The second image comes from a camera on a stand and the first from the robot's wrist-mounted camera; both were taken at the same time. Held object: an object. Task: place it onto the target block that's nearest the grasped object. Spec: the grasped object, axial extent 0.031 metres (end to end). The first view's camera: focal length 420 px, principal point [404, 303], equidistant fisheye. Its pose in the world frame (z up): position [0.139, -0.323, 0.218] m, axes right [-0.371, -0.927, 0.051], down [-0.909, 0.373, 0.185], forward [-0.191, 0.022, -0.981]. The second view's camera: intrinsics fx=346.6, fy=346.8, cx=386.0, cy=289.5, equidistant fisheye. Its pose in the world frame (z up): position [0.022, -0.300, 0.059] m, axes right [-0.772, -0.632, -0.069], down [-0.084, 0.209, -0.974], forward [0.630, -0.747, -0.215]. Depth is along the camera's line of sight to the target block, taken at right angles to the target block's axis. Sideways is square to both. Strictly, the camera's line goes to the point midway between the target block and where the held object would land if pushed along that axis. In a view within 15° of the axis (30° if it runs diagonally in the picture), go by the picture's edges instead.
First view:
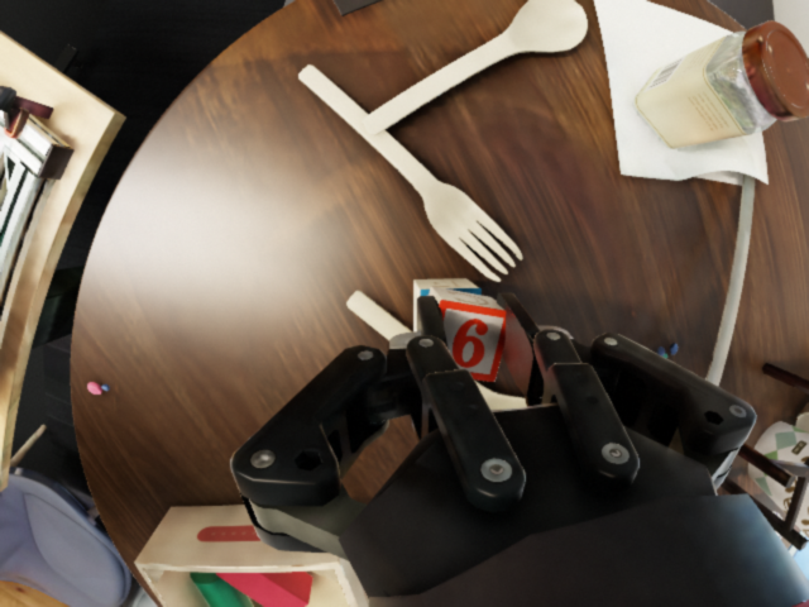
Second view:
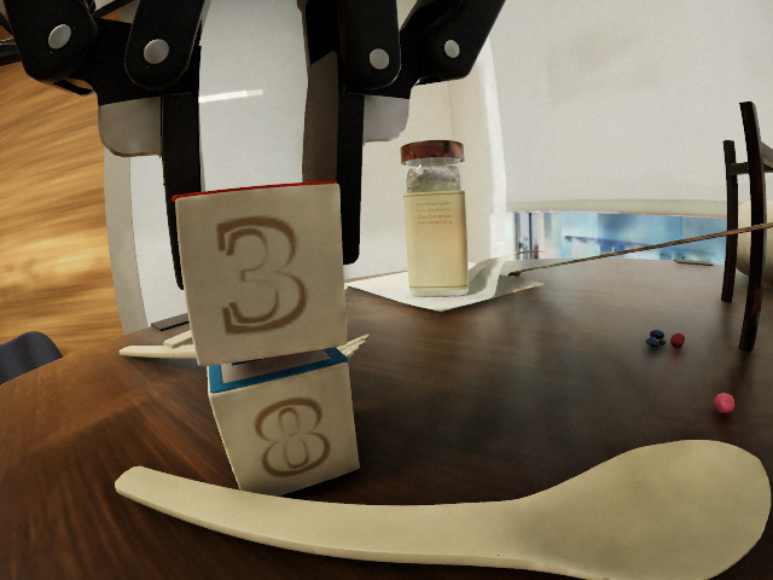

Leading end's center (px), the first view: [454, 323]
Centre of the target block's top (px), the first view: [450, 318]
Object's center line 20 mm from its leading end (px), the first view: [462, 335]
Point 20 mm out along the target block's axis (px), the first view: [457, 329]
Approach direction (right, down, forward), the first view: [-0.05, -0.19, 0.98]
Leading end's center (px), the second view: [271, 332]
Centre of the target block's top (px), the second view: [268, 351]
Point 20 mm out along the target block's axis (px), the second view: [254, 263]
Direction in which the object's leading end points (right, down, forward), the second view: [0.06, 0.97, 0.23]
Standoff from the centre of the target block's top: 4.5 mm
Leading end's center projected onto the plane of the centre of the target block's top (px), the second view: [275, 351]
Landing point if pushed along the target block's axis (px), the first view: [453, 320]

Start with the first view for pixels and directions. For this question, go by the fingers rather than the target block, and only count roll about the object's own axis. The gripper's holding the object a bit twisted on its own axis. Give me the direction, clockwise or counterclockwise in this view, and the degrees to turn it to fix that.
Counterclockwise, 12°

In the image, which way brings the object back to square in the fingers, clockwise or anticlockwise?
anticlockwise

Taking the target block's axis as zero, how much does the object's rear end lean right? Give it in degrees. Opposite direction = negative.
0

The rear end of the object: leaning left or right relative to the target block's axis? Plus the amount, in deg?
0 degrees

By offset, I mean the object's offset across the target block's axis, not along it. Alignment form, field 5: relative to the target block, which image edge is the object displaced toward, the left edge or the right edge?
Right edge

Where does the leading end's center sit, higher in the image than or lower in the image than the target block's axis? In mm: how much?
1.0 mm lower

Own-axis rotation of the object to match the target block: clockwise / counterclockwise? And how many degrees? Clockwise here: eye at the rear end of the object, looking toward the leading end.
11 degrees counterclockwise

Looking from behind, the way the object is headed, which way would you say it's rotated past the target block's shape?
Clockwise.

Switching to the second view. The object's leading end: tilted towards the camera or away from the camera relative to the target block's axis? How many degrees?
1 degree away

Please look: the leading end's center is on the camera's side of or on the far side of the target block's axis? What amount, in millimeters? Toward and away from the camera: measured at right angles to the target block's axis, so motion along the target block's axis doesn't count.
0.8 mm to the camera's side
